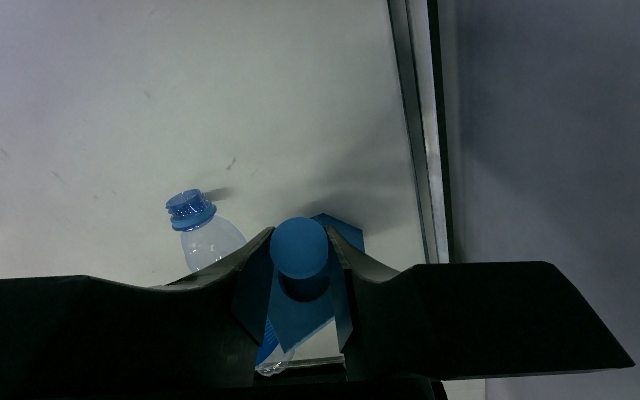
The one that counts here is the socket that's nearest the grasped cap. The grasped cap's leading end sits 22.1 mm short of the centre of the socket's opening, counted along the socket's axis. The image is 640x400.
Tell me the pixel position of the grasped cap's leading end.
[300, 250]

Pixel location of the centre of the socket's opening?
[304, 271]

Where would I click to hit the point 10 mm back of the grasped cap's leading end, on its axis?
[298, 244]

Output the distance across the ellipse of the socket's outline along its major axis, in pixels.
59 px

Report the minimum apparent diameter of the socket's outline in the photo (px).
54 px

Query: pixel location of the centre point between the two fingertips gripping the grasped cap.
[299, 222]

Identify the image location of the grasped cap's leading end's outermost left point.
[272, 250]

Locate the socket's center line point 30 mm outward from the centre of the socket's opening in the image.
[289, 262]

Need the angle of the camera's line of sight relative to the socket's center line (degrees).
18°

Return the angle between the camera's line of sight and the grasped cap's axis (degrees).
18°

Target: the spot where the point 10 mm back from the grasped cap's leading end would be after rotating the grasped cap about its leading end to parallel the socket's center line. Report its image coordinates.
[295, 245]

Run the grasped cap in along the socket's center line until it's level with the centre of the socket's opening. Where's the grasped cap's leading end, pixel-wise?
[310, 258]

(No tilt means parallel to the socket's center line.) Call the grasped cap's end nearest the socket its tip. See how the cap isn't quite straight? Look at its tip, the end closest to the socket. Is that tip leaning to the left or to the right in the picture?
Left

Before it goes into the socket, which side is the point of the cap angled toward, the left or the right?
It's angled toward the left.

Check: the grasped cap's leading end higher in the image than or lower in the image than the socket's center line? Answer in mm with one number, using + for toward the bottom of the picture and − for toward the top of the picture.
-9

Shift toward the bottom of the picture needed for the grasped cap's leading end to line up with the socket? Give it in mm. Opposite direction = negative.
9
